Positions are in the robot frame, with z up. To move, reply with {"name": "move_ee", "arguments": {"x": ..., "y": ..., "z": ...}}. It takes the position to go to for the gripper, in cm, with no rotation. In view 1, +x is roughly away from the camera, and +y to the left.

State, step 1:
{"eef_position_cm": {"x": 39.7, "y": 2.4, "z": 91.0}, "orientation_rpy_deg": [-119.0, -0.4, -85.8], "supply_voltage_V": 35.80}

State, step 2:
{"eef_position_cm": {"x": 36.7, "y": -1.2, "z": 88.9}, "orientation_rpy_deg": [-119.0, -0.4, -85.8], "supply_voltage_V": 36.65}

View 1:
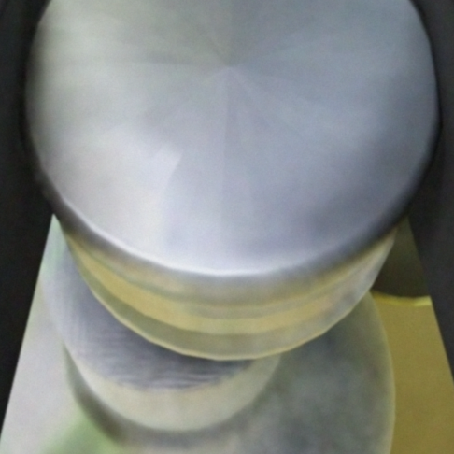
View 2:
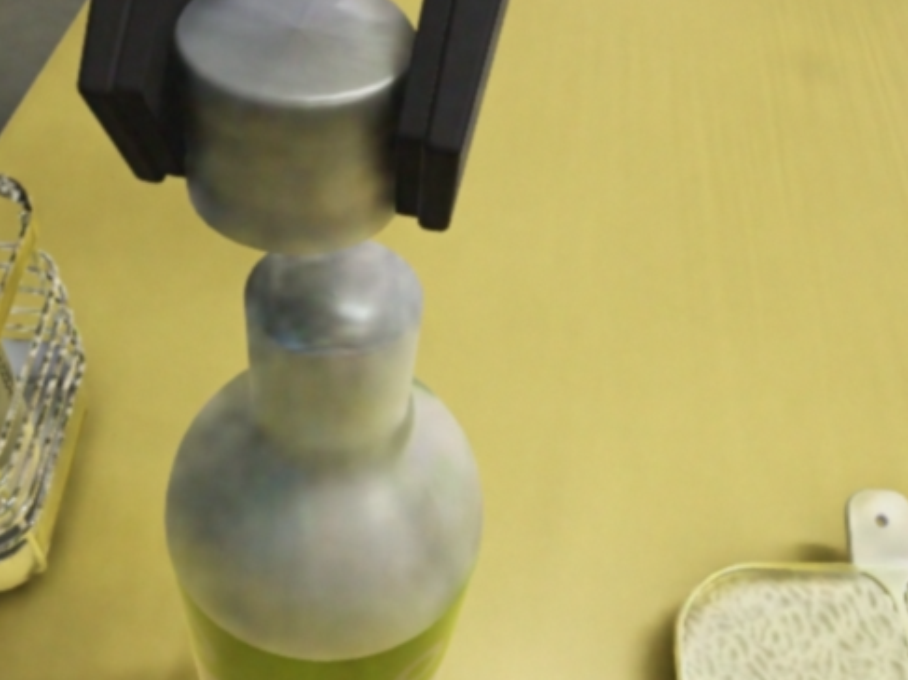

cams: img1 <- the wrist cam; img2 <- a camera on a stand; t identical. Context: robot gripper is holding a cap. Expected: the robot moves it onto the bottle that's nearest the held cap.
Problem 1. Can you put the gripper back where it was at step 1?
{"name": "move_ee", "arguments": {"x": 39.7, "y": 2.4, "z": 91.0}}
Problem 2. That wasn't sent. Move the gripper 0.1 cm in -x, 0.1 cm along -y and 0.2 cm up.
{"name": "move_ee", "arguments": {"x": 36.6, "y": -1.3, "z": 89.1}}
